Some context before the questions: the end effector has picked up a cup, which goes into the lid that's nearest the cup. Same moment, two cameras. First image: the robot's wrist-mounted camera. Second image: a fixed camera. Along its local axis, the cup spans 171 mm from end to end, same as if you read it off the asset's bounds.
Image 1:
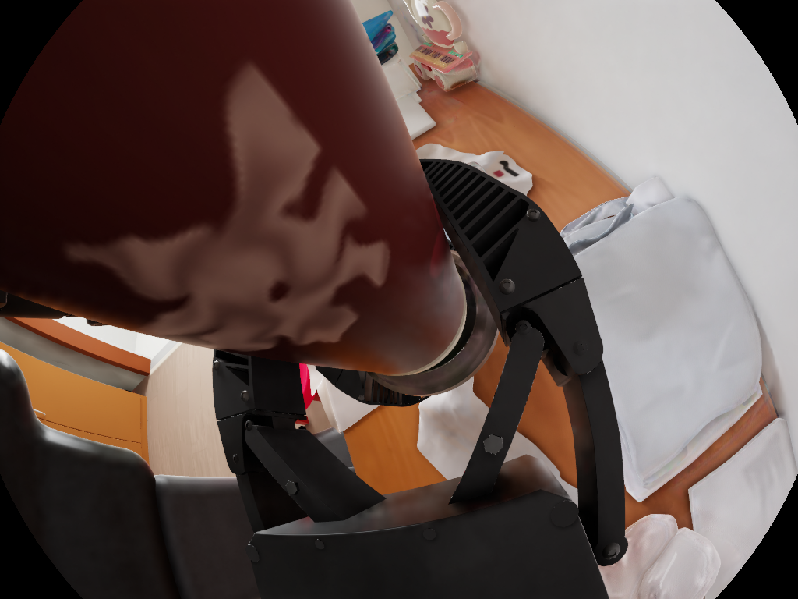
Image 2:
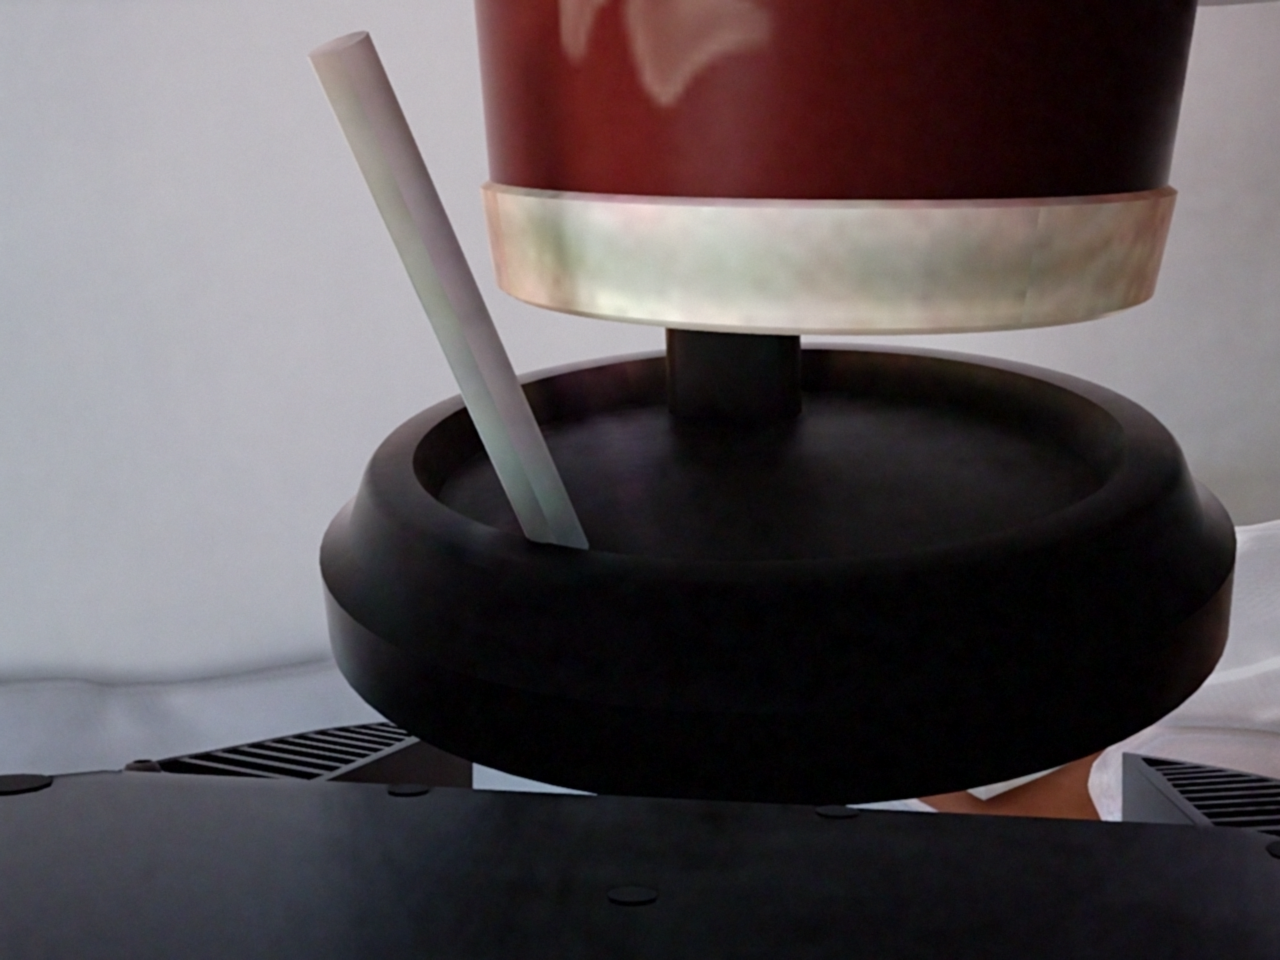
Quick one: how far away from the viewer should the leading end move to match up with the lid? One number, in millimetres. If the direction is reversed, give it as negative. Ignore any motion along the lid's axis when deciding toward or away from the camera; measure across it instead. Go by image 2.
-1.9
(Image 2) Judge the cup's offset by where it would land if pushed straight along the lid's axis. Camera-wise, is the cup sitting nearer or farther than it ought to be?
farther
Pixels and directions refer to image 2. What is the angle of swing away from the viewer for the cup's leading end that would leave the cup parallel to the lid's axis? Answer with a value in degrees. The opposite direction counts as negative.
5
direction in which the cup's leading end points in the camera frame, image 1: [0.36, 0.32, 0.88]
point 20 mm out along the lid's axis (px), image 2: (756, 240)
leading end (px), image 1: (404, 312)
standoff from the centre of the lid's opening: 14.9 mm
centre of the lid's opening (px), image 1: (415, 311)
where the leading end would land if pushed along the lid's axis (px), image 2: (816, 427)
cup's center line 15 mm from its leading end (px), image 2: (820, 132)
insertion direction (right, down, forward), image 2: [0.05, 0.94, 0.33]
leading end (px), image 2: (815, 286)
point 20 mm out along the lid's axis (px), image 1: (401, 297)
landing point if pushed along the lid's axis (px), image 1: (415, 321)
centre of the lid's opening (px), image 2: (761, 434)
